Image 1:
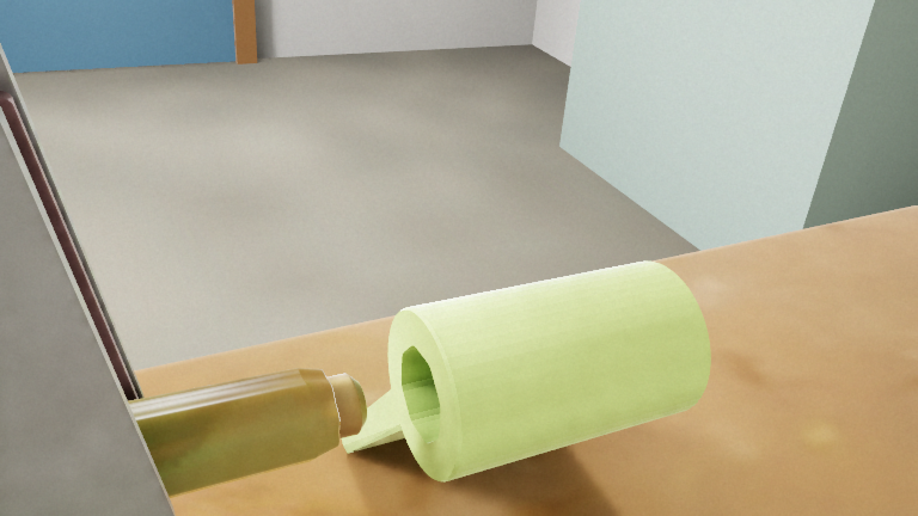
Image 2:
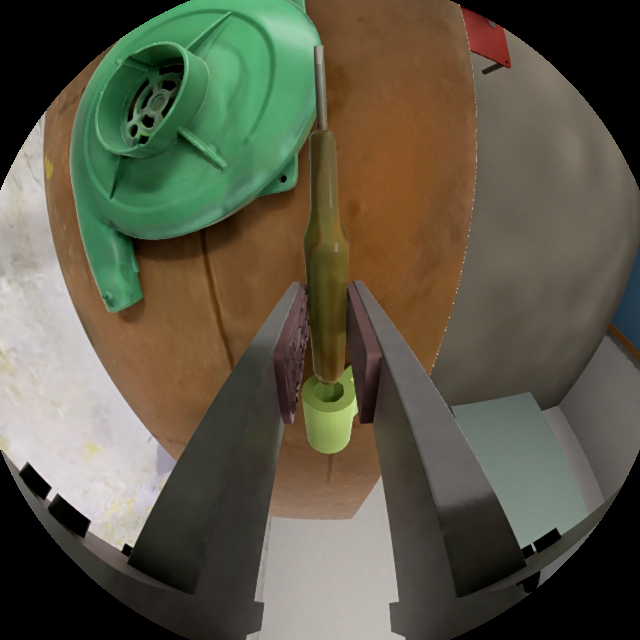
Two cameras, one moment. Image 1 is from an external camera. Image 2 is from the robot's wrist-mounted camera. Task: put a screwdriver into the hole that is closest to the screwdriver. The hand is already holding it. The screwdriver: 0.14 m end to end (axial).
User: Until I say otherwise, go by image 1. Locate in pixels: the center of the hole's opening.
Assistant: (419, 394)
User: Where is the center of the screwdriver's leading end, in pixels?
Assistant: (359, 401)
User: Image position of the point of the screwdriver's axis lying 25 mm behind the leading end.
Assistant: (201, 438)
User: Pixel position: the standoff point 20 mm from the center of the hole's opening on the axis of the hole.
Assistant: (304, 423)
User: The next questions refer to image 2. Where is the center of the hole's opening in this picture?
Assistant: (328, 390)
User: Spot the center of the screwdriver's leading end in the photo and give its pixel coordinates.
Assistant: (328, 379)
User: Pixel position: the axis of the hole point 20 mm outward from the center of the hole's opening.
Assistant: (328, 364)
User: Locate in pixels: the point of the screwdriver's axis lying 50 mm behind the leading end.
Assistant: (327, 290)
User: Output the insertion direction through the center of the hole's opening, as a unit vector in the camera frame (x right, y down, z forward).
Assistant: [0.02, 0.83, 0.55]
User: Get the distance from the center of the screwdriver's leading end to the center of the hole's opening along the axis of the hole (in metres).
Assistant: 0.011 m
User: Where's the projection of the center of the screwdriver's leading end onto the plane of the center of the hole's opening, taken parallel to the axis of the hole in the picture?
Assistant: (328, 392)
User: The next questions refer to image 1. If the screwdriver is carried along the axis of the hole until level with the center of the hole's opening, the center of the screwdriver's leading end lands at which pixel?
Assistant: (420, 387)
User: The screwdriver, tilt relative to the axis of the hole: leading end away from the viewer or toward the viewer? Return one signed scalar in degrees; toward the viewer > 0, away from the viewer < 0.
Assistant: -1
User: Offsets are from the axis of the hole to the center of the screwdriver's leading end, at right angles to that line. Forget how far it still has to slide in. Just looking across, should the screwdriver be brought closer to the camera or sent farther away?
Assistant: farther away
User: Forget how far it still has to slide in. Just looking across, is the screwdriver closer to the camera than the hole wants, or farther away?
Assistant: closer
